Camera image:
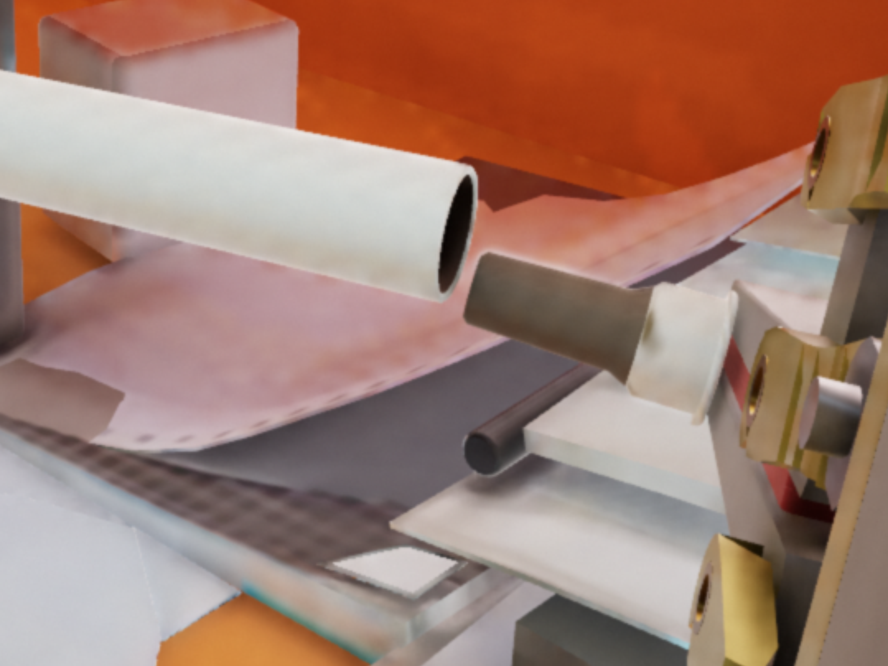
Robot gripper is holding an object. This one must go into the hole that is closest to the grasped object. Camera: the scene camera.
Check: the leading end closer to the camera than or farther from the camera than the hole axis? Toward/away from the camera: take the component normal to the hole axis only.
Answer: Farther

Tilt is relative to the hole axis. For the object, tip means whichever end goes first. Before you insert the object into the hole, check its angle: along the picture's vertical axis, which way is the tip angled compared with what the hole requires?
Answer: Up

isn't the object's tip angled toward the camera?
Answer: yes

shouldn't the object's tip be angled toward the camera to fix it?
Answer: no

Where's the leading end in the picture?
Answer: [472, 286]

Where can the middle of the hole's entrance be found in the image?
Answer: [457, 234]

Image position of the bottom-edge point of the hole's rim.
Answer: [444, 294]

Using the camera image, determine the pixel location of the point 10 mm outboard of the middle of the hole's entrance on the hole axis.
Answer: [548, 253]

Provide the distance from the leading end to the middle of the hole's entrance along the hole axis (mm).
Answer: 1

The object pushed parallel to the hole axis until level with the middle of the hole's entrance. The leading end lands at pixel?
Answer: [460, 283]
